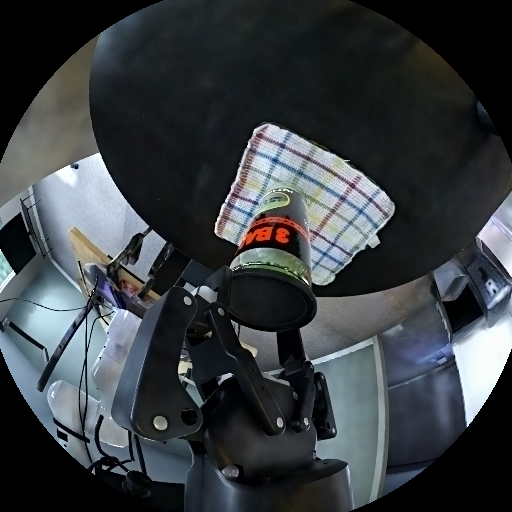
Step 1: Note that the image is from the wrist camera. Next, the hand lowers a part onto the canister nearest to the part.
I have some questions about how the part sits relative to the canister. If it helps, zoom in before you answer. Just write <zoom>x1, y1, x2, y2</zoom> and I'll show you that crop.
<zoom>190, 200, 340, 350</zoom>
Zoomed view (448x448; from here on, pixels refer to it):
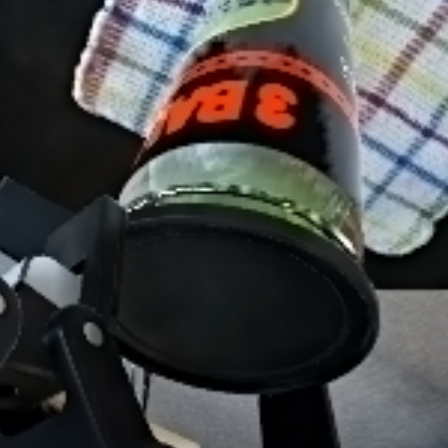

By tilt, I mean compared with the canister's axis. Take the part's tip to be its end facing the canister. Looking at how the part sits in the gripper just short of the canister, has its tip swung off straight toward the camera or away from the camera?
Its tip has swung 3.4° toward the camera.

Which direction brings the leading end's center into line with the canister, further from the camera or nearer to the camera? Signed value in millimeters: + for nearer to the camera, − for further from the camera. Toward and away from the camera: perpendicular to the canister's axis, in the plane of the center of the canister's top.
-0.1
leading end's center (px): (222, 309)
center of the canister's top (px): (226, 296)
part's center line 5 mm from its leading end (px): (218, 325)
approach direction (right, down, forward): [0.20, -0.62, 0.76]
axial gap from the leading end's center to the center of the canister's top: 4.8 mm
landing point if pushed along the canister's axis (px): (225, 295)
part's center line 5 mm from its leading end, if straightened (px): (218, 325)
